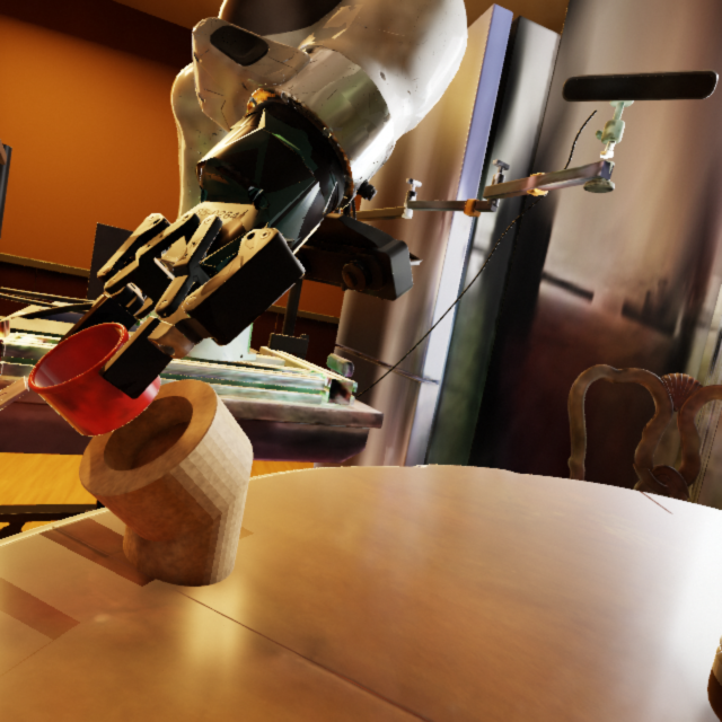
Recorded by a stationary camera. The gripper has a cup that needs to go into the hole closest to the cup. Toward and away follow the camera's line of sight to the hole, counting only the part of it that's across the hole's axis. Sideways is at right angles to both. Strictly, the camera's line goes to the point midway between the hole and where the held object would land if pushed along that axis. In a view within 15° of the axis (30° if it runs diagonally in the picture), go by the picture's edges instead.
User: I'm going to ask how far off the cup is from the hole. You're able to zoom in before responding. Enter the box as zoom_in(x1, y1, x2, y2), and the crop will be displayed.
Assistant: zoom_in(0, 300, 230, 530)
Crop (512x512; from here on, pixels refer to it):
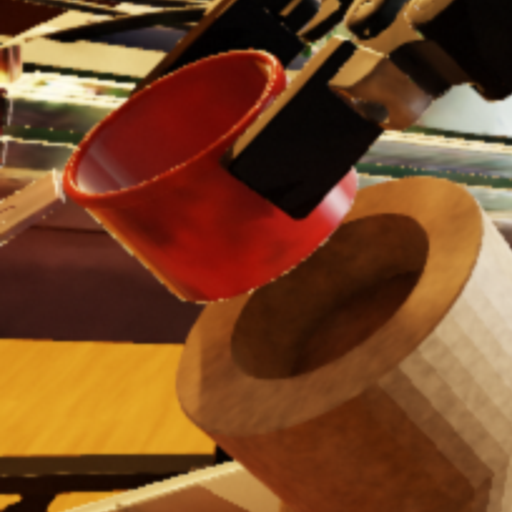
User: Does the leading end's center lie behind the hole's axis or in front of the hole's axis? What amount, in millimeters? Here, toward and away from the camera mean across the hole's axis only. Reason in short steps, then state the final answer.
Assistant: Leading end at (265, 225), hole at (330, 290)
Gap along the axis ≈ 10.7 mm
Pushed straight in, it lands at (291, 254)
Its miss has a component of 52.8 px away from the viewer
Scale that way ≈ 2.09 px/mm
Offset = 52.8 / 2.09 = 25.3 mm
Answer: Behind, 25.3 mm
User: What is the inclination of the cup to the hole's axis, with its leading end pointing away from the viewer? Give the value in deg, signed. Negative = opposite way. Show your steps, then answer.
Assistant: If it were straight, the cup would be seen about 63° from end-on
It's seen about 62° from end-on
Its back end leans 63 - 62 = 1° toward the viewer, so its leading end points away from the viewer
Answer: 1
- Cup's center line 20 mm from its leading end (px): (214, 168)
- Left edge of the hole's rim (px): (235, 365)
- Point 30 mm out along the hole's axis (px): (252, 203)
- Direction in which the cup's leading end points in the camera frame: [0.29, 0.73, 0.62]
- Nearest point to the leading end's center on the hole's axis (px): (304, 261)
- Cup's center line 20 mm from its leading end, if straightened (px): (213, 168)
